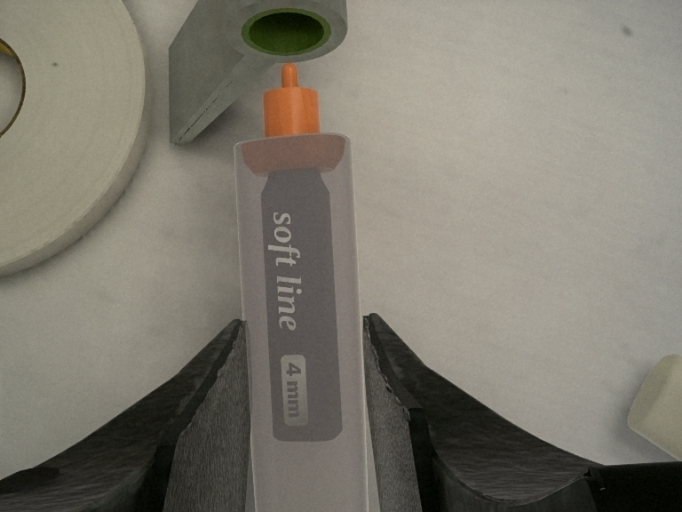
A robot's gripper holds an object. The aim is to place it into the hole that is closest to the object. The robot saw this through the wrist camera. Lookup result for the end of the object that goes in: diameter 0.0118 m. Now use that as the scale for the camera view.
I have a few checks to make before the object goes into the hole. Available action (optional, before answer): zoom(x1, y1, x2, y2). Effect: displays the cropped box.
zoom(170, 0, 480, 310)
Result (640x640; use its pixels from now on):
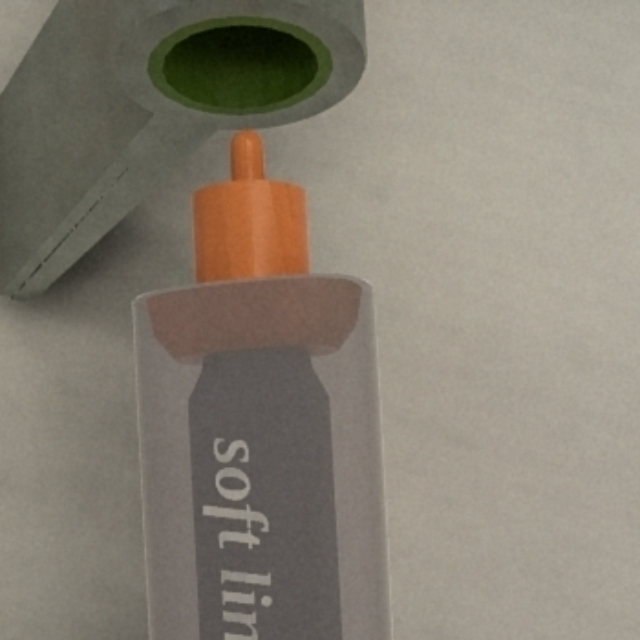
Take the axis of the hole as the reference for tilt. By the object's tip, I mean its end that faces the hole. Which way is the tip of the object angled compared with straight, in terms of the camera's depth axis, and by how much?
Toward the camera, 10°
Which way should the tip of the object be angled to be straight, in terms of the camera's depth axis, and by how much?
Away from the camera, 10°
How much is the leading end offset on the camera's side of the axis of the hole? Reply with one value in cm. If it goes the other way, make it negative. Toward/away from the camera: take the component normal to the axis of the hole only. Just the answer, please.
-0.04
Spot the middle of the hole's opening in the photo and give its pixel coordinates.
(240, 68)
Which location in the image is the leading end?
(245, 130)
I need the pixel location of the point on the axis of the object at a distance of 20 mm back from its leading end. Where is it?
(255, 323)
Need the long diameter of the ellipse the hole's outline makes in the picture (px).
154
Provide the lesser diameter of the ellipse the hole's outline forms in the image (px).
82
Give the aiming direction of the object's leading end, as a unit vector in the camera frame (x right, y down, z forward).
[-0.05, -1.00, 0.03]
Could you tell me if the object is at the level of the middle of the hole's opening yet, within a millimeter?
No
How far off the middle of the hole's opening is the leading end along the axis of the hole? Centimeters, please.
0.68 cm
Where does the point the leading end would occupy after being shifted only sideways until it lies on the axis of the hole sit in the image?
(243, 128)
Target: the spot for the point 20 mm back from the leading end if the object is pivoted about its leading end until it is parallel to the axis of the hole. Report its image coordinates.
(254, 314)
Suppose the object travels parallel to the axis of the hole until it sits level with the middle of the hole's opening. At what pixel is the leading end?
(242, 70)
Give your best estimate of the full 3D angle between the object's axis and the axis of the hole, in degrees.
10
